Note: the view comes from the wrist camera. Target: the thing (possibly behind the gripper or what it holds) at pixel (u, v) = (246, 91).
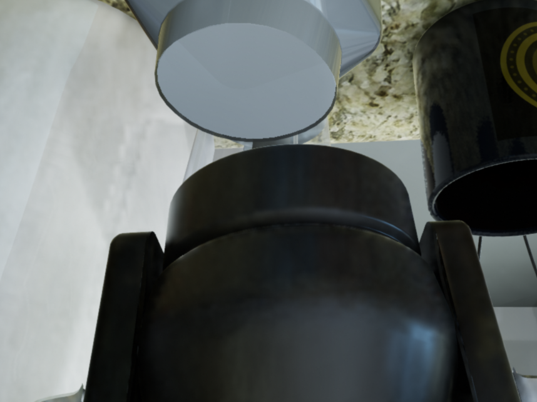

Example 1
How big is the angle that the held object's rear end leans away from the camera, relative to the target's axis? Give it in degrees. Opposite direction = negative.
-6

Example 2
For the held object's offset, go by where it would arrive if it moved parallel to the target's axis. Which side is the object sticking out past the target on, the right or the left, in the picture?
right

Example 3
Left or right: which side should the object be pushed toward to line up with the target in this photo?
left

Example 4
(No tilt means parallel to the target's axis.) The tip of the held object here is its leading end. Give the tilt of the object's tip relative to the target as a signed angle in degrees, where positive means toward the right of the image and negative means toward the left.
-5°

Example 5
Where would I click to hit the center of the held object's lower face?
(289, 215)

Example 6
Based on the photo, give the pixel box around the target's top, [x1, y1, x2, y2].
[154, 24, 337, 142]

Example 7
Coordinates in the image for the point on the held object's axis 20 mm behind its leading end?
(295, 312)

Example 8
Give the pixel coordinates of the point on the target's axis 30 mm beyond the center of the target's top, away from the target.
(233, 207)

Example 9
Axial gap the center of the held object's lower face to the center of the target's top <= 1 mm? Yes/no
No

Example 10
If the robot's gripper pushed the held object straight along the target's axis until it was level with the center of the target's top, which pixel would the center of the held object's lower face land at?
(295, 93)

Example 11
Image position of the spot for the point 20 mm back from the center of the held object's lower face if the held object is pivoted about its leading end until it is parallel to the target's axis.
(284, 315)
